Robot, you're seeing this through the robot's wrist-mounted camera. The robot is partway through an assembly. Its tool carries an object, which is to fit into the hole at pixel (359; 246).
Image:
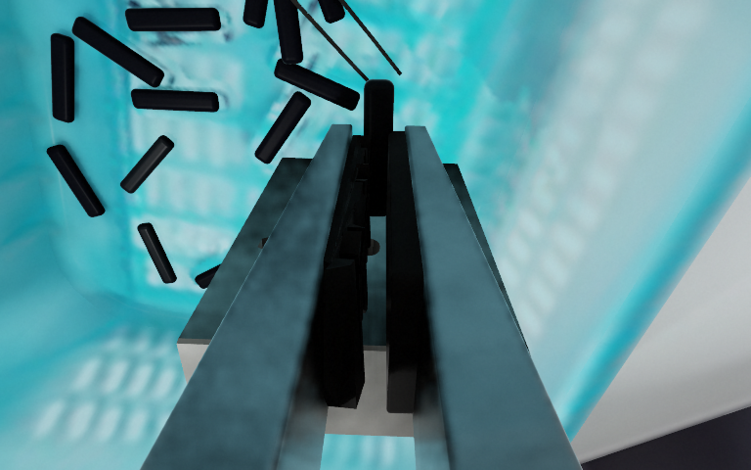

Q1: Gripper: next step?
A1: Shift the object 0.0034 m left and 0.0071 m to the far side. Then push it straight in.
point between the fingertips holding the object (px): (377, 177)
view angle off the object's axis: 62 degrees
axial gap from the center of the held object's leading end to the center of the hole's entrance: 0.0119 m
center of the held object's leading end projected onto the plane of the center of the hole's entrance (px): (374, 264)
